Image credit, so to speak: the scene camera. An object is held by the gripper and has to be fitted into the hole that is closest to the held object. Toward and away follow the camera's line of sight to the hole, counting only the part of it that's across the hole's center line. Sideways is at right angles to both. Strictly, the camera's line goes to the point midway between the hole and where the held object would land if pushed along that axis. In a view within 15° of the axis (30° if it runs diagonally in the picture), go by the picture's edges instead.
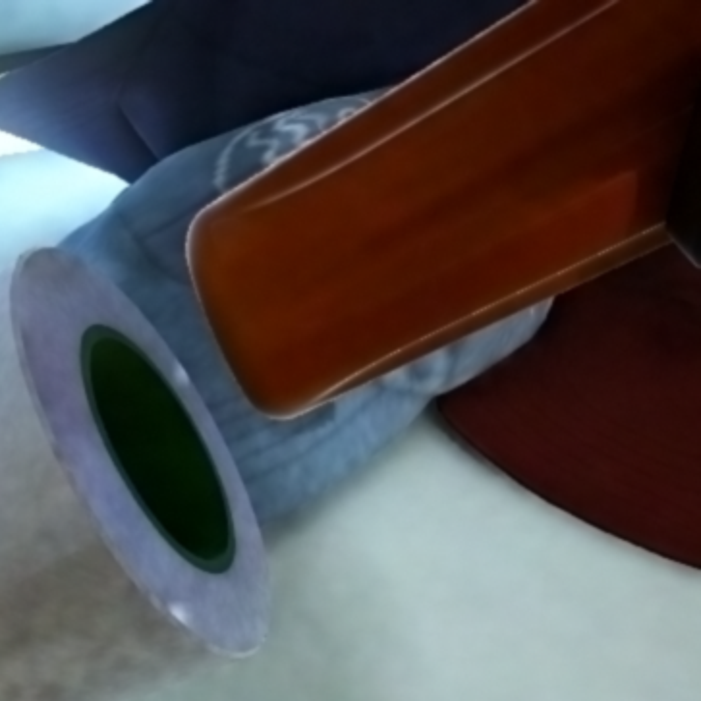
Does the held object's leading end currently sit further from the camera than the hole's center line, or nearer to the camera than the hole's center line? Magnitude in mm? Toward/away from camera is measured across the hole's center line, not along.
Further, 5.2 mm
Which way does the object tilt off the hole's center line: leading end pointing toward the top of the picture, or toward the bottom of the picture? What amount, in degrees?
Up, 4 degrees
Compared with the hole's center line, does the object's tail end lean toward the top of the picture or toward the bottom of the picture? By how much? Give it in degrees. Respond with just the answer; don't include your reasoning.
Down, 4 degrees
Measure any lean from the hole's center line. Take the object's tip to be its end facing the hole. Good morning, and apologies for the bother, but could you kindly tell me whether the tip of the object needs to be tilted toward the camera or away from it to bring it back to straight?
Away
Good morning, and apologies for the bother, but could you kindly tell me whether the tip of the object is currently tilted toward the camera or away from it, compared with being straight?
Toward
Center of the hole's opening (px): [165, 448]
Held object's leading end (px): [223, 331]
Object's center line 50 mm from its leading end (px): [648, 100]
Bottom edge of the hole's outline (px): [224, 553]
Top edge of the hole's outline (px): [102, 337]
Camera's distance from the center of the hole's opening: 10.8 cm
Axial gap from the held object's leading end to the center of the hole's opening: 13.5 mm
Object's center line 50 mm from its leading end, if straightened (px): [648, 54]
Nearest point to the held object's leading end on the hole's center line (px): [250, 399]
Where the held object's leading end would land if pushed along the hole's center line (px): [142, 384]
